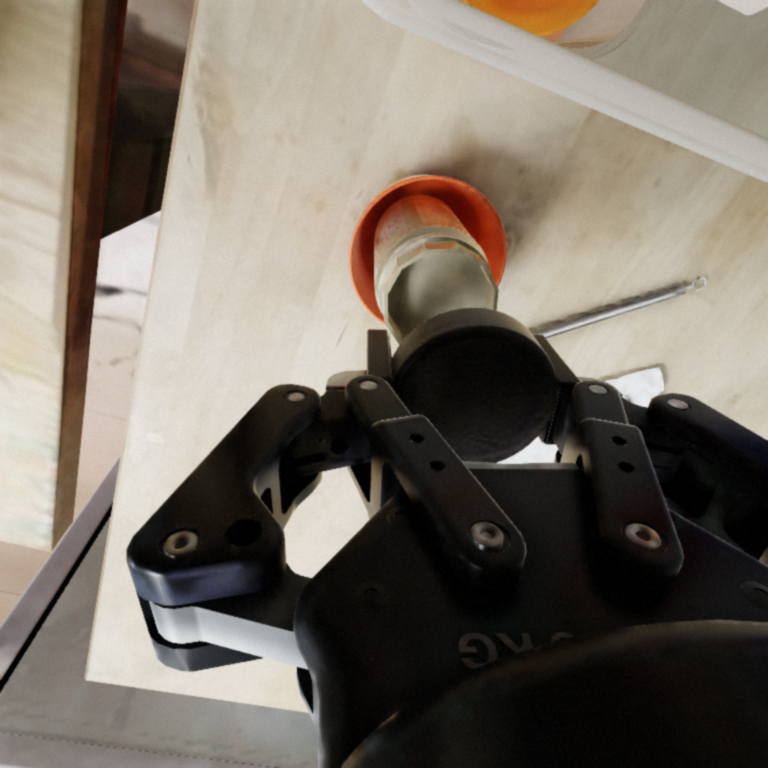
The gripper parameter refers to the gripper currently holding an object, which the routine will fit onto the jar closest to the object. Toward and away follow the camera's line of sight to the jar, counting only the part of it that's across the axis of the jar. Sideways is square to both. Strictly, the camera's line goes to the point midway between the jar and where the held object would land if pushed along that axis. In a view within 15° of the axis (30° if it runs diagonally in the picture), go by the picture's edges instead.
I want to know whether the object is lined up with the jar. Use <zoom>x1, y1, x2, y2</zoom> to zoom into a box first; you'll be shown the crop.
<zoom>280, 190, 580, 490</zoom>
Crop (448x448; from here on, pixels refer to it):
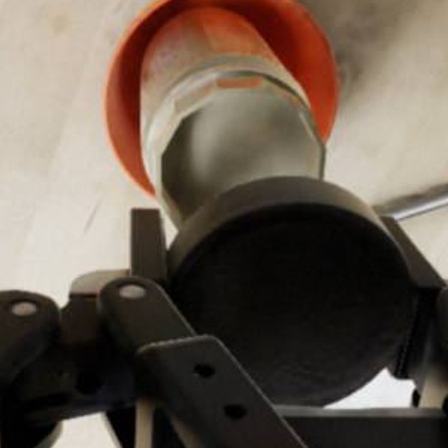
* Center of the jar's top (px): (240, 173)
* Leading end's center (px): (275, 283)
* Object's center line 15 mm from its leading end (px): (289, 321)
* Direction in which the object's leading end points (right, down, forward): [-0.03, -0.50, 0.86]
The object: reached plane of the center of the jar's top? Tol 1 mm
No
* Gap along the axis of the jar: 35.7 mm
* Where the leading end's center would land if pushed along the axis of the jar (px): (248, 213)
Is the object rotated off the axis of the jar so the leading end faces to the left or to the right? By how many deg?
Right, 1°
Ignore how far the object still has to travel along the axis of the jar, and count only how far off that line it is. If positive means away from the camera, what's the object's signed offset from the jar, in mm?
+11.2 mm
